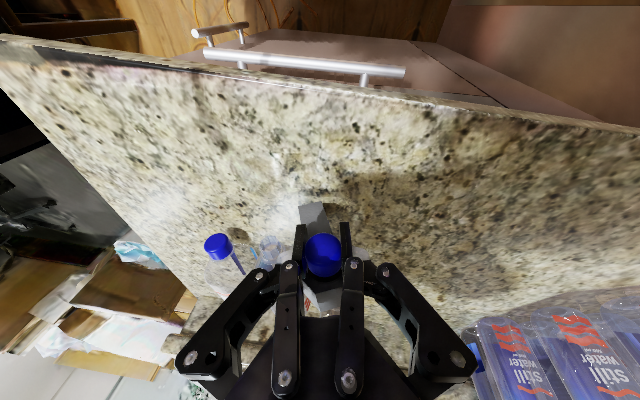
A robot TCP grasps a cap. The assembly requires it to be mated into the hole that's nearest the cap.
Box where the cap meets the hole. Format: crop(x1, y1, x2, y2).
crop(270, 220, 370, 320)
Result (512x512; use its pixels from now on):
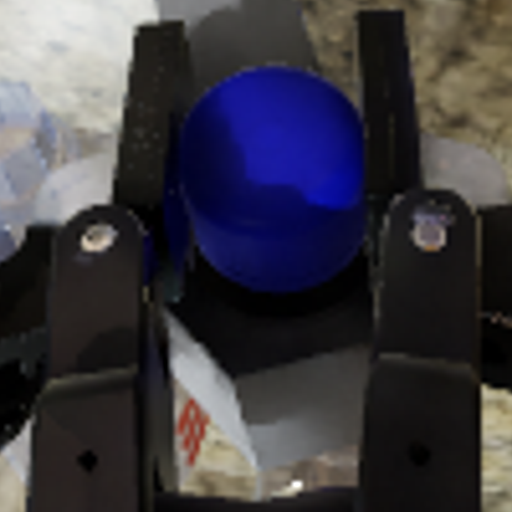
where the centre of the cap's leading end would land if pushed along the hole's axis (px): [282, 211]
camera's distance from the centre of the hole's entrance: 17.7 cm
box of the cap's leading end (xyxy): [192, 127, 372, 293]

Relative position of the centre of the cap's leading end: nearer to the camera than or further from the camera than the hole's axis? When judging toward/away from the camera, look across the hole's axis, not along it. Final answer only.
further

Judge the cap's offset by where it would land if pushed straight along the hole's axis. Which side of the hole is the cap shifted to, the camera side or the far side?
The far side, 1.5 mm.
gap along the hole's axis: 1.9 mm
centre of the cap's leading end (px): [281, 205]
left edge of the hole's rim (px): [182, 239]
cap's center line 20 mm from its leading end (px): [269, 138]
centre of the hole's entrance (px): [283, 220]
